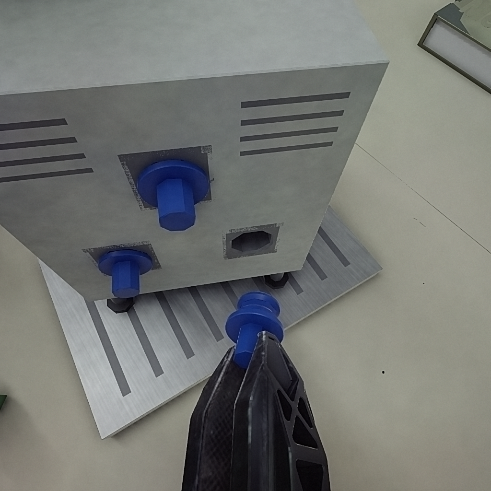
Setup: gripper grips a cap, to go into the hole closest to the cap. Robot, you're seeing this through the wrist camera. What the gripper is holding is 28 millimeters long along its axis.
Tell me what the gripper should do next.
Swing the cap's rear end 16 deg to the right and 27 deg away from the viewer, pivoting on its leading end. Move the cap 2.0 mm to the right and 0.7 mm away from the viewer. Then push it straight in.
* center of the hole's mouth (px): [251, 242]
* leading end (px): [259, 303]
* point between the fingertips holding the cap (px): [251, 341]
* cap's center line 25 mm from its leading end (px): [250, 353]
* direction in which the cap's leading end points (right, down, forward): [0.17, -0.61, 0.78]
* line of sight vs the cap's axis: 48 deg
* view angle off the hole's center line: 62 deg
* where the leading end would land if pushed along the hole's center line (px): [247, 243]
